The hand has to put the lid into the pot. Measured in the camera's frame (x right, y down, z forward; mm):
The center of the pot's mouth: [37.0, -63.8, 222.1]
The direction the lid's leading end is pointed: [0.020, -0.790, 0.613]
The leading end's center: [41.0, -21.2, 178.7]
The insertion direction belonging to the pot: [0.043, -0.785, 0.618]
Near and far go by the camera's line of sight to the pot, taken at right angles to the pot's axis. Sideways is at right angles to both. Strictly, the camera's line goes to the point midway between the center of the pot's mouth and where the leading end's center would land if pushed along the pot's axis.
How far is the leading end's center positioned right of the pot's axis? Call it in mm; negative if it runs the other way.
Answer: 8.2
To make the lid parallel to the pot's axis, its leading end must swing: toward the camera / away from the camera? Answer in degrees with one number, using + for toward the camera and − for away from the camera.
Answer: -1
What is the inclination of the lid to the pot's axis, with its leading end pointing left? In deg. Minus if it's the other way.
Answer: 1
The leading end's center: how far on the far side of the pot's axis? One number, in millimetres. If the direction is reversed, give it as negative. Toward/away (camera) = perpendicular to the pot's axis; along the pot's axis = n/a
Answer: -5.9
